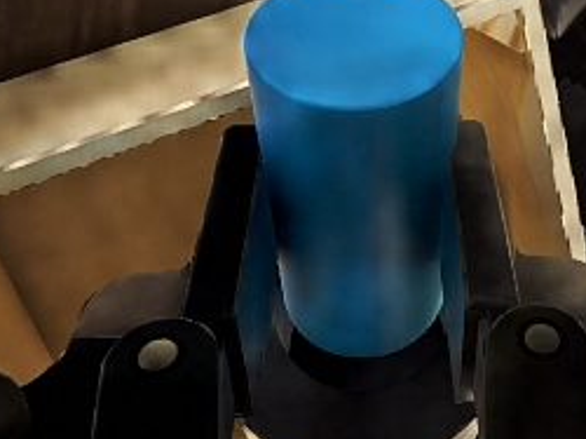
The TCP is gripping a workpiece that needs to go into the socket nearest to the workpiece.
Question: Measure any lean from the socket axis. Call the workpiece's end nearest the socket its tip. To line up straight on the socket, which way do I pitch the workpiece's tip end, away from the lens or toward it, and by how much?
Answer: Away from the lens, 11°

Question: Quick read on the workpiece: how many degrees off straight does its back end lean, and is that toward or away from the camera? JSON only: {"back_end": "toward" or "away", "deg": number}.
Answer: {"back_end": "away", "deg": 11}

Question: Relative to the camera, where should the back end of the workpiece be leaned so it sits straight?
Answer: Toward the camera
